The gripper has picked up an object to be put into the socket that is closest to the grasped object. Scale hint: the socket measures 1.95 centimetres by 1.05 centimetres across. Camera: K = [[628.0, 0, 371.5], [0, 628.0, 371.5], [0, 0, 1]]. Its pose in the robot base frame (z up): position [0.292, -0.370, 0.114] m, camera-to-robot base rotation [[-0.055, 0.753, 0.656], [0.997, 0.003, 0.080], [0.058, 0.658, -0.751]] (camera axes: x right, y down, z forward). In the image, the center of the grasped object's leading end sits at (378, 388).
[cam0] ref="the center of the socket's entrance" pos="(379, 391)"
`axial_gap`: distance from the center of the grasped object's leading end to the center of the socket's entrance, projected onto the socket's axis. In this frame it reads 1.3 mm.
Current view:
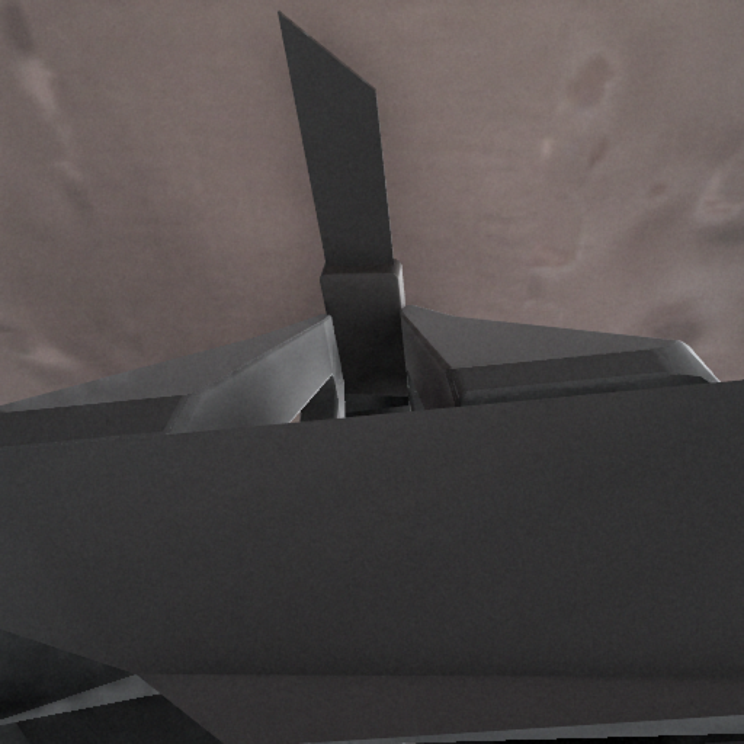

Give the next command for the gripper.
Turn the object 11° anticlockwise, as seen from its tail end. Then push it straight in.
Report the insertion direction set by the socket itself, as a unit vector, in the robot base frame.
[0.99, 0.15, 0.00]
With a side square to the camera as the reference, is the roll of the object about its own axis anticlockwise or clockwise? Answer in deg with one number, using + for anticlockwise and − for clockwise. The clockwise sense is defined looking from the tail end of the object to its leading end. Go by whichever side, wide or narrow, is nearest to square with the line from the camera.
-13
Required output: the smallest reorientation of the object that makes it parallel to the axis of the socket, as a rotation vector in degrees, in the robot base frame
[0, -1, -1]
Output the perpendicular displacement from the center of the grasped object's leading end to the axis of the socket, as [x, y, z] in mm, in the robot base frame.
[0.0, 0.2, -0.6]
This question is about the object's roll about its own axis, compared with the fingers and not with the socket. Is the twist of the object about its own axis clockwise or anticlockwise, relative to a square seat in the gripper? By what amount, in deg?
clockwise, 9°
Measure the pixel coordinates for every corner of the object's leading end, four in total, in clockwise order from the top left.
(346, 379), (412, 380), (410, 397), (342, 396)
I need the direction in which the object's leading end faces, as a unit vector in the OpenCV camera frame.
[0.11, 0.73, 0.67]
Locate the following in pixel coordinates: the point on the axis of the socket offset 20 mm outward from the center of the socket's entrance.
(369, 313)
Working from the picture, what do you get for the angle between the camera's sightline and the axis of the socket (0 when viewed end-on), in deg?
47°
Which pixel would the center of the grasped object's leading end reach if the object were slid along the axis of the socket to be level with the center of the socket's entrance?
(378, 392)
